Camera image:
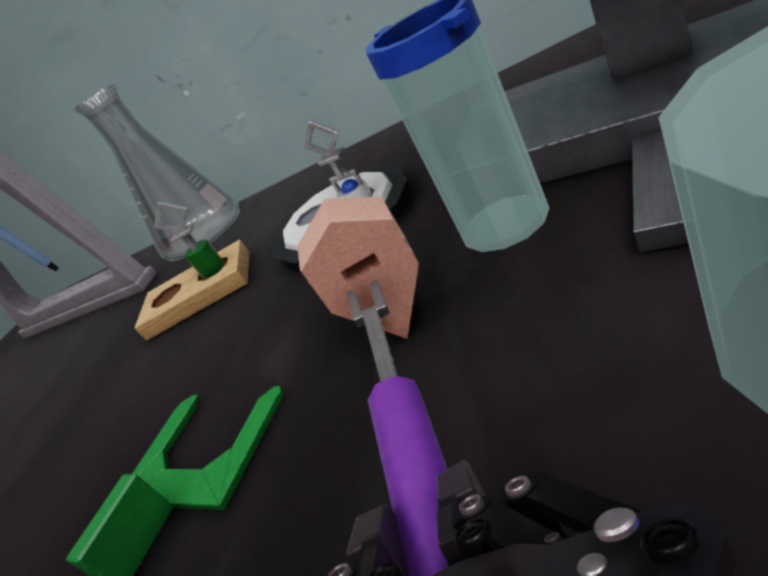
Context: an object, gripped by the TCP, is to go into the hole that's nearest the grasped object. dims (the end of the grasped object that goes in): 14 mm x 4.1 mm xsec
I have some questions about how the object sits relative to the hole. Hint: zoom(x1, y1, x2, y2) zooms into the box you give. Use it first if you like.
zoom(300, 240, 440, 380)
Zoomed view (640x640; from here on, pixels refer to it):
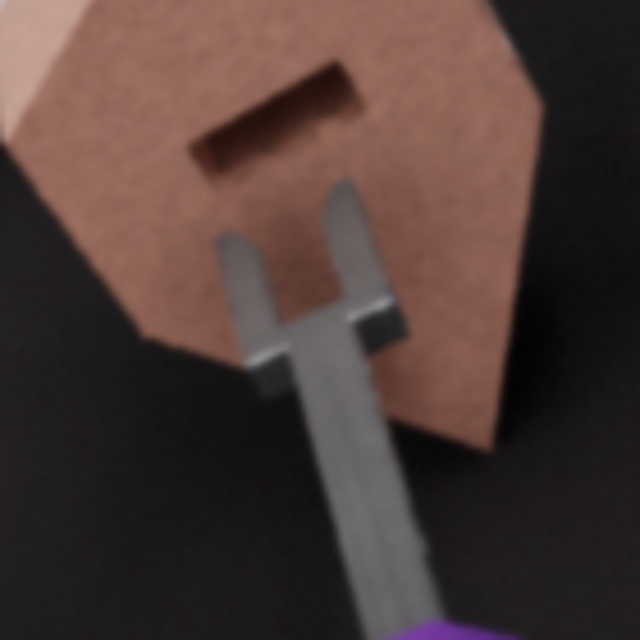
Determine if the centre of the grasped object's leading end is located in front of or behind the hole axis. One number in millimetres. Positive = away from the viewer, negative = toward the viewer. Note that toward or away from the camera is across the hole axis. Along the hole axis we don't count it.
+8
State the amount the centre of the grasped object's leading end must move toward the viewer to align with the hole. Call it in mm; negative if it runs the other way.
+8
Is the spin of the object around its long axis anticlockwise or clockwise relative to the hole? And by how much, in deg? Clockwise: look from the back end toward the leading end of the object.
6 degrees clockwise
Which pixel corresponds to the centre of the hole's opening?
(277, 128)
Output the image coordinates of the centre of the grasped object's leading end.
(289, 222)
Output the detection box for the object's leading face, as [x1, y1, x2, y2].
[212, 174, 367, 269]
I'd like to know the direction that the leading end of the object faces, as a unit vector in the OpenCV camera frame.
[-0.18, -0.50, 0.85]
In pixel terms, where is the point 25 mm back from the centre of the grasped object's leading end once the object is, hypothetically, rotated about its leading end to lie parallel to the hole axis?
(332, 367)
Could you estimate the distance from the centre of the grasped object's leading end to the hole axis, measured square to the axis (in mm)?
8
